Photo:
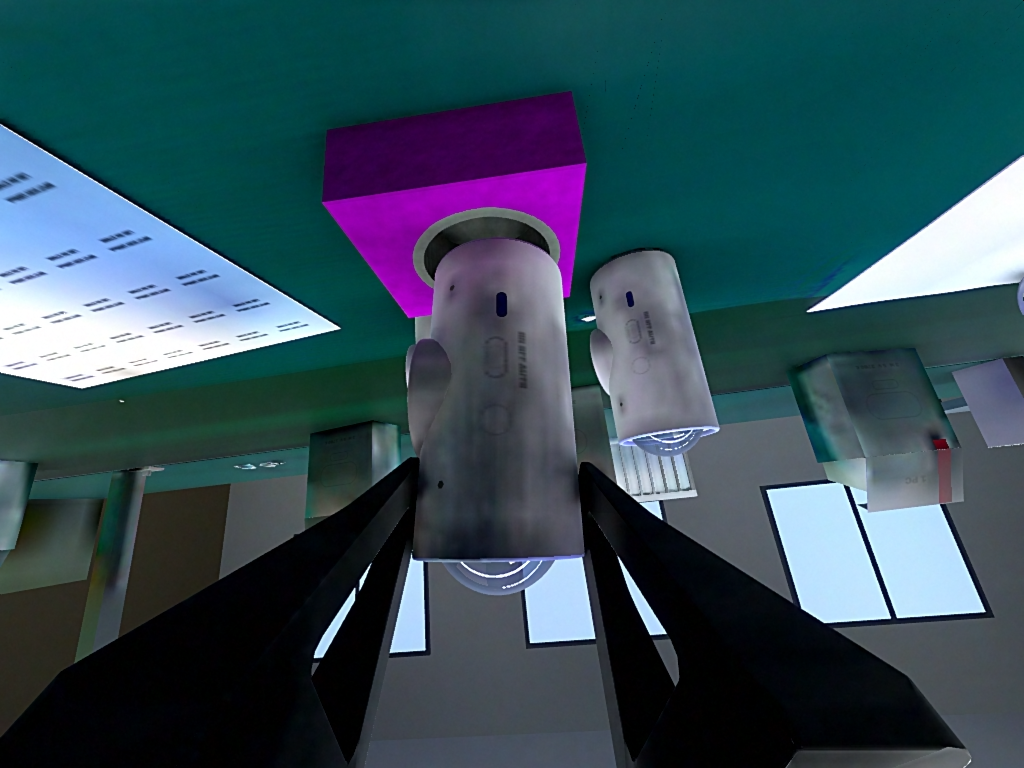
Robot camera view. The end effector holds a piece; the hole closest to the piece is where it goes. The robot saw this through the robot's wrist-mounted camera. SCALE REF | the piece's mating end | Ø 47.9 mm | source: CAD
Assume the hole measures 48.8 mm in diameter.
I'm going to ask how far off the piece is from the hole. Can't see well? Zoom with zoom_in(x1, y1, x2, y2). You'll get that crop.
zoom_in(120, 40, 710, 630)
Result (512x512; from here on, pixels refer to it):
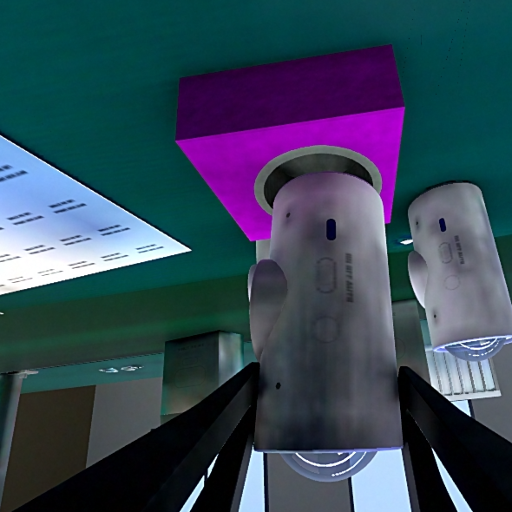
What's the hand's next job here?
Tilt the piece's rear end 5° right and 6° away from the camera, pivoting on its leading end. Move the piece 3.4 mm left. Then push it straight in.
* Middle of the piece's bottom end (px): (328, 209)
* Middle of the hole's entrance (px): (319, 193)
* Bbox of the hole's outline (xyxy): [264, 153, 373, 222]
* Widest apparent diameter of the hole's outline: 110 px
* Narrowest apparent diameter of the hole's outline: 68 px
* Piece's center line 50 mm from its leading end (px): (328, 316)
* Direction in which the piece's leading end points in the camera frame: [-0.02, -0.92, 0.39]
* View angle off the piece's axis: 52°
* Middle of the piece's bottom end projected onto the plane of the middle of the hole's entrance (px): (326, 192)
